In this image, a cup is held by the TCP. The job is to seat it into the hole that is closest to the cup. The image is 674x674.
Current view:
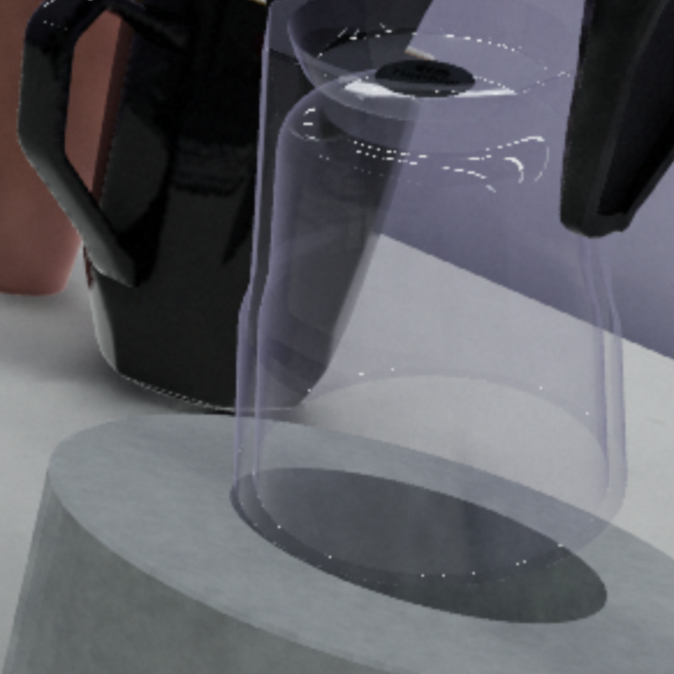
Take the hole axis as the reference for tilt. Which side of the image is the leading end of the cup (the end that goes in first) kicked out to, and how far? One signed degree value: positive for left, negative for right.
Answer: -13.5°
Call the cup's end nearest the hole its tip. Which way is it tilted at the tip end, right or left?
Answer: right
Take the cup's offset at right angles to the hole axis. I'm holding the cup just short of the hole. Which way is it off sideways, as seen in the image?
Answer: Left.
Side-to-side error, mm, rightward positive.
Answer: -1.9 mm
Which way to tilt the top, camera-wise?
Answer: Away from the camera.
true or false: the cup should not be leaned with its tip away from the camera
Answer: true
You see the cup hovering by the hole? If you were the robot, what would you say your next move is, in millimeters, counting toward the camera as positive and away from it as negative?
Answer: -2.3 mm
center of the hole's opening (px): (424, 540)
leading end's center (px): (434, 467)
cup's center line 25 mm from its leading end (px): (433, 333)
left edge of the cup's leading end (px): (240, 447)
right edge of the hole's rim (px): (607, 594)
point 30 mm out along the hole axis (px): (474, 372)
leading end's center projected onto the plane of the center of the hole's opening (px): (412, 541)
